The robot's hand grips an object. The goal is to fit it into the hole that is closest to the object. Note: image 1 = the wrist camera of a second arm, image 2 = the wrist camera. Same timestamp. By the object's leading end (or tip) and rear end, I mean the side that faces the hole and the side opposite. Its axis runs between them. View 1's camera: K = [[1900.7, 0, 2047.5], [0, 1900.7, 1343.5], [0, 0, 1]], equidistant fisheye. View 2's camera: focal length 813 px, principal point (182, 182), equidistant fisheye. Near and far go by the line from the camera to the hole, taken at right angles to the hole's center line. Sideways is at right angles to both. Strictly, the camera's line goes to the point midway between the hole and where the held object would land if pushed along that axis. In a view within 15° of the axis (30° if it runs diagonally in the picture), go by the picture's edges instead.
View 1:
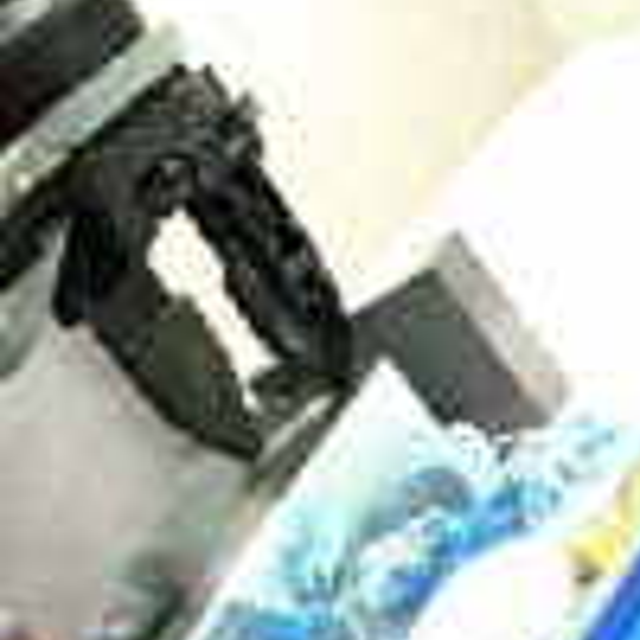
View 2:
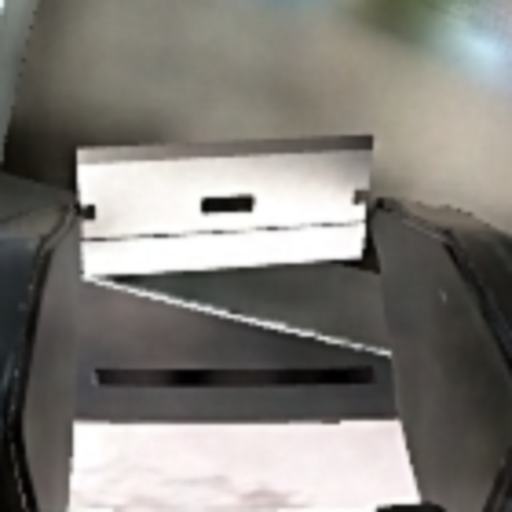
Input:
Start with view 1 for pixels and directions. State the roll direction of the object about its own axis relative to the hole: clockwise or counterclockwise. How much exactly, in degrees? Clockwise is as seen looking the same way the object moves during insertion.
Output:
7° counterclockwise
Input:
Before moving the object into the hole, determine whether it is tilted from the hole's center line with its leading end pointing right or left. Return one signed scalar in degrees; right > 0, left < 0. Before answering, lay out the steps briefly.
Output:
Leading end at (312, 405)
10 mm back along its center line: (296, 427)
If it were straight, that would be at (298, 429)
The difference has a component of 2.7 px left
At about 3.16 px/mm, that's 2.7 / 3.16 = 0.9 mm
Its rear end leans asin(0.9 / 10) = 5° that way, so its leading end points right
So: 5
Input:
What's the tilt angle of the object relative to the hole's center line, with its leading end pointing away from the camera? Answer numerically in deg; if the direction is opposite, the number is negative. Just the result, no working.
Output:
2
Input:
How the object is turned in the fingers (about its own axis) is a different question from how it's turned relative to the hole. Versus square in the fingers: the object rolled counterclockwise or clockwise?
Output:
Counterclockwise
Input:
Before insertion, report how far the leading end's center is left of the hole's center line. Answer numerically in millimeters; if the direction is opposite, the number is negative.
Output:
-2.6
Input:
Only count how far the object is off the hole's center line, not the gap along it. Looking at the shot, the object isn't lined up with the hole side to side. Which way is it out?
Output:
Right
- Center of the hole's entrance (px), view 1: (329, 362)
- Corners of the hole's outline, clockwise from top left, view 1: (281, 387), (373, 327), (381, 337), (288, 396)
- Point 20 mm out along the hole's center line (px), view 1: (301, 409)
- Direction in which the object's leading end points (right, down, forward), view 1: [-0.14, -0.87, 0.46]
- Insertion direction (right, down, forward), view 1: [-0.14, -0.91, 0.38]
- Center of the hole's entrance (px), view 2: (236, 377)
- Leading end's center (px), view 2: (225, 267)
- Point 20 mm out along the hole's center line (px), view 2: (241, 260)
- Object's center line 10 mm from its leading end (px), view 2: (227, 205)
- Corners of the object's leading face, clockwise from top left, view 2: (84, 274), (358, 254), (360, 259), (84, 278)
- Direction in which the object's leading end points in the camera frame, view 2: [0.00, 0.87, 0.49]
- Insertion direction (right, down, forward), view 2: [0.00, 0.92, 0.40]
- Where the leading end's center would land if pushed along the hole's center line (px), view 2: (222, 370)
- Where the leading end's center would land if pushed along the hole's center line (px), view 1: (338, 364)
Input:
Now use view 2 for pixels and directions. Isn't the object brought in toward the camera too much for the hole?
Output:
No
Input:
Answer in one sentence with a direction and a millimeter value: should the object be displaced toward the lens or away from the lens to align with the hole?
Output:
It should be displaced 1.8 mm toward the lens.
